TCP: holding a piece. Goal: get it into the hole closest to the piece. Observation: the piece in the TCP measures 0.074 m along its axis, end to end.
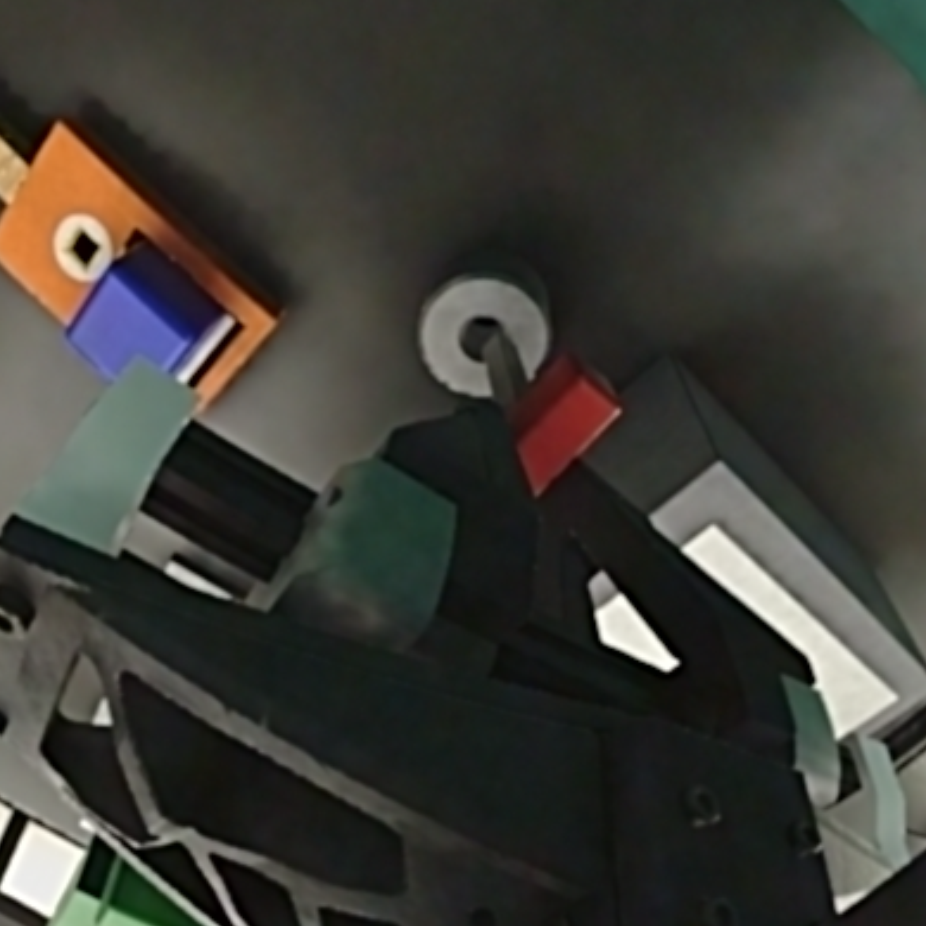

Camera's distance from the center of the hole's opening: 25.0 cm
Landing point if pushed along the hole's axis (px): [499, 328]

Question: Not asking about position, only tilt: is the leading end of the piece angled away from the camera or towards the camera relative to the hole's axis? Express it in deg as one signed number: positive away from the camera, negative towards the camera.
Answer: 2.6
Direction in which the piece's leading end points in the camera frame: [-0.15, -0.38, 0.91]

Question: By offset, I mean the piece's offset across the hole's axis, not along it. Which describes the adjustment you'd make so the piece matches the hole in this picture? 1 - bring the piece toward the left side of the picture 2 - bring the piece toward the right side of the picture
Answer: 1

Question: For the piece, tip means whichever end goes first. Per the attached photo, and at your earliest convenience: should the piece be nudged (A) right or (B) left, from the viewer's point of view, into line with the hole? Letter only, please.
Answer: B
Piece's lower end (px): [498, 347]
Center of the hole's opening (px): [484, 338]
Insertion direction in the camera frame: [-0.05, -0.42, 0.91]
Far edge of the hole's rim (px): [483, 361]

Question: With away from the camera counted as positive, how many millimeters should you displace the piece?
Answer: 3.8 mm

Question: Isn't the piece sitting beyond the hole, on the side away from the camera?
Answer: No
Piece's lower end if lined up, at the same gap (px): [483, 357]

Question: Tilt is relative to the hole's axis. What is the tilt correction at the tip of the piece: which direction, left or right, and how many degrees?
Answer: Right, 6.0°

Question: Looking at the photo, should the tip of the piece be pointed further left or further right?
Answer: It should be pointed further right.
